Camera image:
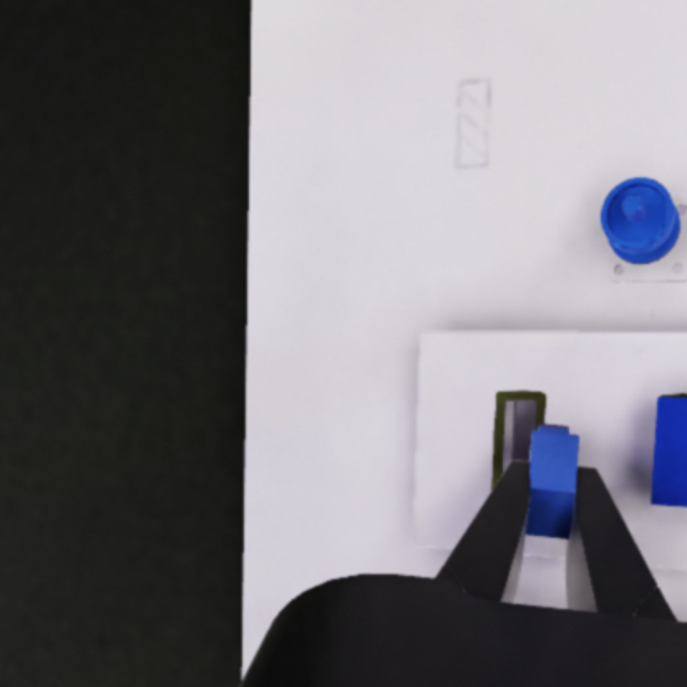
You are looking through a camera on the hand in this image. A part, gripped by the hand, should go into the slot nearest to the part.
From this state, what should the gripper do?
Swing the part's rear end 11.3° to the left and 18.8° toward the top of the picture, pivoting on its leading end. Twist it 4.9° anticlockwise, as seen from its rear end. Move the part 8 mm to the left and 4 mm toward the top of the picture. Then push it straight in.

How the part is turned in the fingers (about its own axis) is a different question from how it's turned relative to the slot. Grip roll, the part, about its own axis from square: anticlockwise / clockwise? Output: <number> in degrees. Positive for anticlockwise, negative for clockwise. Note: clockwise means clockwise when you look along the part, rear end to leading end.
0.3

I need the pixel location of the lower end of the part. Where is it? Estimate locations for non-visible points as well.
[549, 463]

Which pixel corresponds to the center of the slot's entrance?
[518, 443]

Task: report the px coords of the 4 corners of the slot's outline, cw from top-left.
[504, 399], [537, 400], [533, 487], [500, 485]

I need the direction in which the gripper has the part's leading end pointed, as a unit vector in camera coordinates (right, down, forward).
[0.11, -0.39, 0.91]

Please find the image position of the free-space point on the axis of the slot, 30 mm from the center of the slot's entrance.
[481, 445]

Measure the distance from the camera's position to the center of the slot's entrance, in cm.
19.0 cm

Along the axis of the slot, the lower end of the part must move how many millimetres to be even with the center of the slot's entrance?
Can't tell exactly from nearly end-on: roughly 0 to 14 mm. A side view would settle it.

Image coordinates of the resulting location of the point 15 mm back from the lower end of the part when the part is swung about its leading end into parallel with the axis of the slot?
[534, 466]

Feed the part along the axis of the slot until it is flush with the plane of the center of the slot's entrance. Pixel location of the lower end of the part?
[553, 463]

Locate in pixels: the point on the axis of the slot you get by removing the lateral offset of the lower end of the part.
[514, 443]
